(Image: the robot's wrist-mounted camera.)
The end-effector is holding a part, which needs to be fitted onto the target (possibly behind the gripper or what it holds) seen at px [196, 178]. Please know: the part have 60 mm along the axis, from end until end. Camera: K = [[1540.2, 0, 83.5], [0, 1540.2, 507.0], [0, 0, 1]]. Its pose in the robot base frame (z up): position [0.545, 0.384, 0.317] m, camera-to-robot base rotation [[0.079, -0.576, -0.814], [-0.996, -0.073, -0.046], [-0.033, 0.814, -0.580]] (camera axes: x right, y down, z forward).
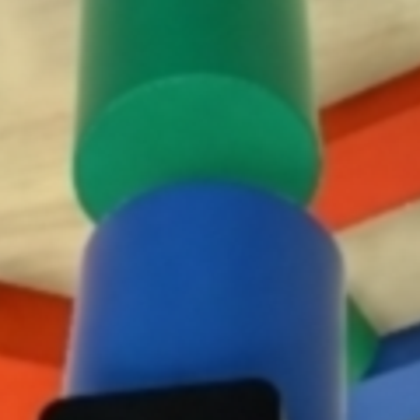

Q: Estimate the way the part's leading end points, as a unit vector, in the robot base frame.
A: [0.02, -0.07, -1.00]
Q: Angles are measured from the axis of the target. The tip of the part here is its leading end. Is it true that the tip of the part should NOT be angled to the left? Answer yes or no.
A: no
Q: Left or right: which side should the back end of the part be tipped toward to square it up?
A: Right
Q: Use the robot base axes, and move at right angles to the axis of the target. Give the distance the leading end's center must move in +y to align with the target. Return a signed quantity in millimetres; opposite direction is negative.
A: 1
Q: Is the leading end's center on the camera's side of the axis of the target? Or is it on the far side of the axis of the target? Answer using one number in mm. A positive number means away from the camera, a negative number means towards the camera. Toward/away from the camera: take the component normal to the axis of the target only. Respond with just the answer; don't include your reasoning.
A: -1
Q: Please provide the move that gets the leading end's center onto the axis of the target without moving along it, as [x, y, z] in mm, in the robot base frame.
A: [-0.8, 1.5, 0.0]
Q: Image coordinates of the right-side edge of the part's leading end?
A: [346, 278]
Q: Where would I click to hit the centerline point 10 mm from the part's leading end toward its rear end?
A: [207, 344]
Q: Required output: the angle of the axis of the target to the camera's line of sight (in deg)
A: 42
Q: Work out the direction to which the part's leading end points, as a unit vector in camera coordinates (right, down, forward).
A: [0.10, -0.82, 0.56]
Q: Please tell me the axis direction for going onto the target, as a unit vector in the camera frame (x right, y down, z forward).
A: [0.03, -0.81, 0.58]
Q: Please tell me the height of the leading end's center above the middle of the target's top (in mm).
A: 16
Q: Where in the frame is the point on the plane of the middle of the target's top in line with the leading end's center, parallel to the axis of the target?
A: [210, 174]
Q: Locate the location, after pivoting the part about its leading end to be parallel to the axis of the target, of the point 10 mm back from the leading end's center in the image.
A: [213, 343]
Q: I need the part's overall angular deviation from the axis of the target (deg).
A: 4
